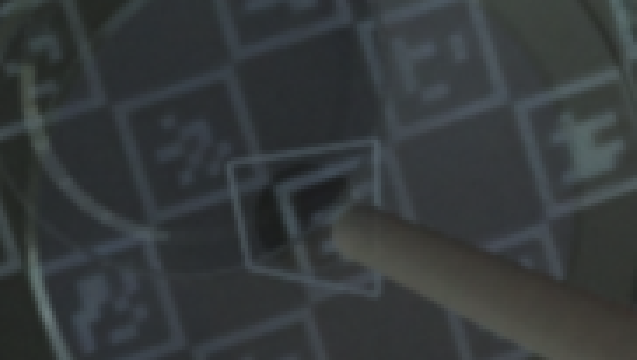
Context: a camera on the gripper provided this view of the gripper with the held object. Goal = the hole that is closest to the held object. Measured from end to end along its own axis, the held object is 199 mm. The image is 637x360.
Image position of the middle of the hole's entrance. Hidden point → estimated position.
(323, 216)

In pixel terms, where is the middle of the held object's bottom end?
(361, 232)

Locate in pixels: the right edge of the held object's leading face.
(389, 231)

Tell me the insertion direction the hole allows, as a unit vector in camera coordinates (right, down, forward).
[-0.16, -0.06, 0.99]

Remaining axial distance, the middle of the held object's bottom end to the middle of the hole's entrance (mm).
Hard to tell from nearly end-on: probably 0 to 13 mm. A side view would settle it.

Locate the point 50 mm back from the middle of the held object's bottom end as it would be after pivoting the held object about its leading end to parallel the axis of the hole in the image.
(456, 341)

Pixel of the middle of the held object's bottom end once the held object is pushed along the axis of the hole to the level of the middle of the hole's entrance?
(357, 228)

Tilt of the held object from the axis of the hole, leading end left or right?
left

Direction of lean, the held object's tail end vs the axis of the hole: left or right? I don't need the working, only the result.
right

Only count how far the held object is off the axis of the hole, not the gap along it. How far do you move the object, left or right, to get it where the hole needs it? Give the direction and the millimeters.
3.5 mm left

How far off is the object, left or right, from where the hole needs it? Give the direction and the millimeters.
3.5 mm right

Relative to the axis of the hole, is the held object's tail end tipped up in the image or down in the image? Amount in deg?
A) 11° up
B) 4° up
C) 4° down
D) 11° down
B

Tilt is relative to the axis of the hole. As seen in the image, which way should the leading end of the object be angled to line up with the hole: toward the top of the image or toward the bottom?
top

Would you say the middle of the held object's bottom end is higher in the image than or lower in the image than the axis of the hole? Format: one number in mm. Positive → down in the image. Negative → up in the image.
+1.3

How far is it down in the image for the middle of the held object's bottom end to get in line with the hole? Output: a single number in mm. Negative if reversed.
-1.3
